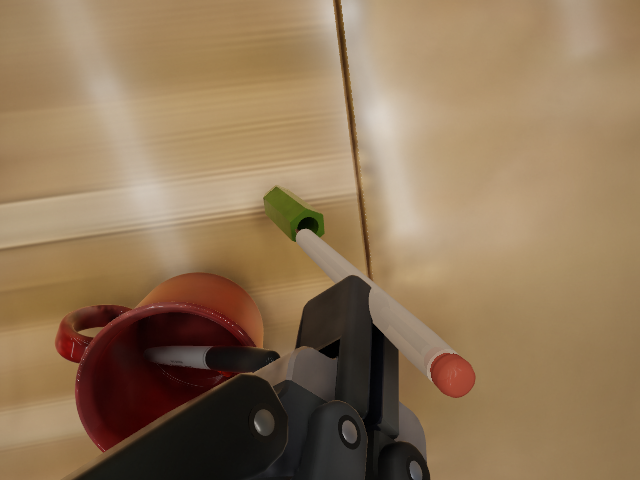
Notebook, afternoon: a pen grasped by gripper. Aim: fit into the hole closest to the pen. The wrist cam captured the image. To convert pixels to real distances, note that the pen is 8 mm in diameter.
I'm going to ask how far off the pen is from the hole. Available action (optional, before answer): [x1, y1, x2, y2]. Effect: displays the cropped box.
[240, 200, 340, 300]
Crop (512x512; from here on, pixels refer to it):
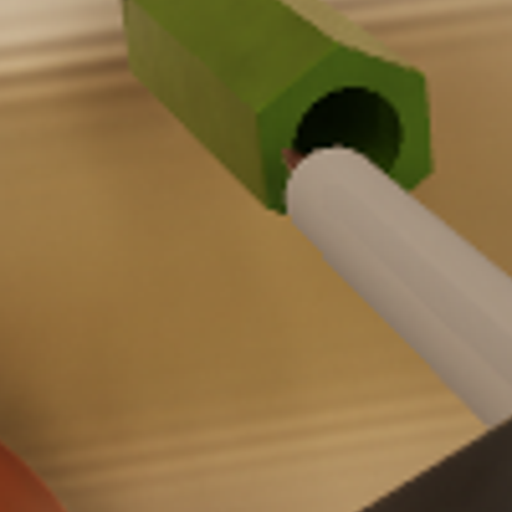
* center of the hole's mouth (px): (348, 142)
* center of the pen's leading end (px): (285, 151)
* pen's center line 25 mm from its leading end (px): (364, 224)
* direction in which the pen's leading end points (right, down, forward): [-0.29, -0.25, 0.92]
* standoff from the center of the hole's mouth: 2.6 mm
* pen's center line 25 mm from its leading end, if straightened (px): (394, 251)

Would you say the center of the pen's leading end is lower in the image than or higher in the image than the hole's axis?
higher

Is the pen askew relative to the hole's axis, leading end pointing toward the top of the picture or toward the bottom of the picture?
down

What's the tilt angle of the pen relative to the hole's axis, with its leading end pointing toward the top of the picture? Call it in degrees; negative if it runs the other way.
-6

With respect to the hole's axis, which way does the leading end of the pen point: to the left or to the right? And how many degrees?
right, 5°
